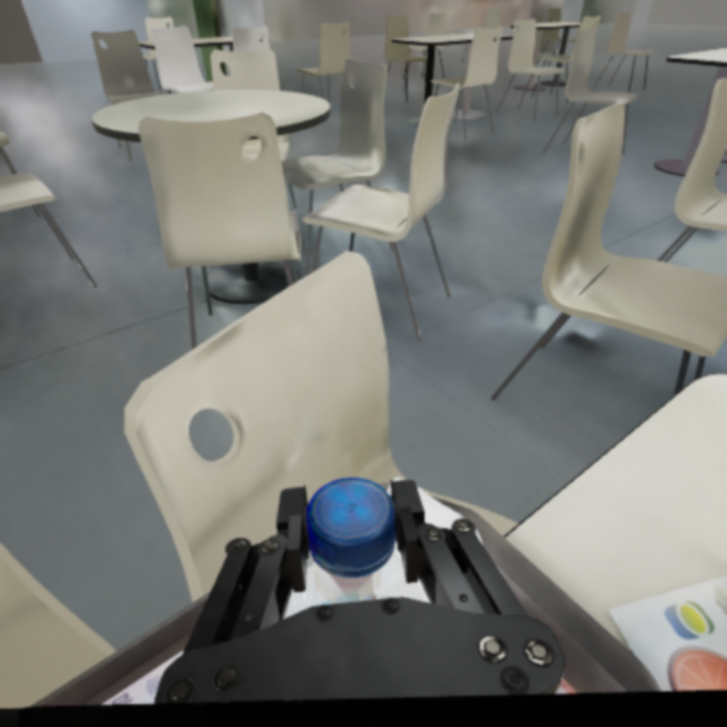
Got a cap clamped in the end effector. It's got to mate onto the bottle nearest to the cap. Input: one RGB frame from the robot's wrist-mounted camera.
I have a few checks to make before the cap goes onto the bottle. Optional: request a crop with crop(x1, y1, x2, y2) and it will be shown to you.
crop(280, 470, 430, 620)
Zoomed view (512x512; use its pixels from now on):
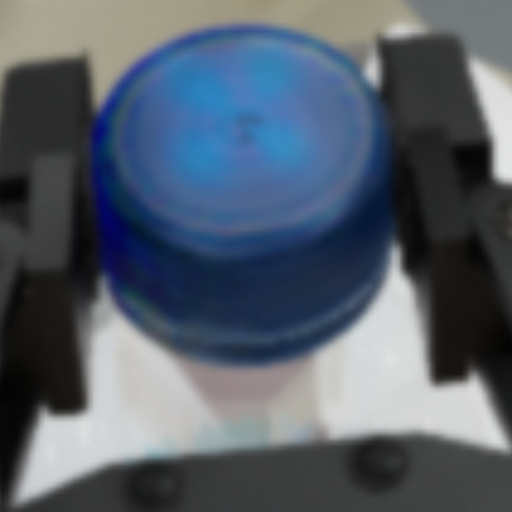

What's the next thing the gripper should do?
Tilt the cap's rear end 7 degrees nearer to the camera, pivoting on its bottom. Move the cap 2.0 mm to the left and 1.8 mm nearer to the camera. Then slide it straight on.

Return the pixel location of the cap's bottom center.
(246, 239)

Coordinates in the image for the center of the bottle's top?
(230, 302)

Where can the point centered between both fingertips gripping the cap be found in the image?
(237, 92)

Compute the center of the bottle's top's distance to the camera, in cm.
19.4 cm

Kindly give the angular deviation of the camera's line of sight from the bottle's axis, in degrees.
30

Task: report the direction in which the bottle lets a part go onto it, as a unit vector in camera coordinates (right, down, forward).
[0.01, 0.79, 0.62]

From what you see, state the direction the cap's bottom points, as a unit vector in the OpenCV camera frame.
[0.02, 0.86, 0.52]

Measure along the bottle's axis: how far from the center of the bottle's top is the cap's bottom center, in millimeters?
9.3 mm

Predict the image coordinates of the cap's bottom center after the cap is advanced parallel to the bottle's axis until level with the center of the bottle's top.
(248, 286)

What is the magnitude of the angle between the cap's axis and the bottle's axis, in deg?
7
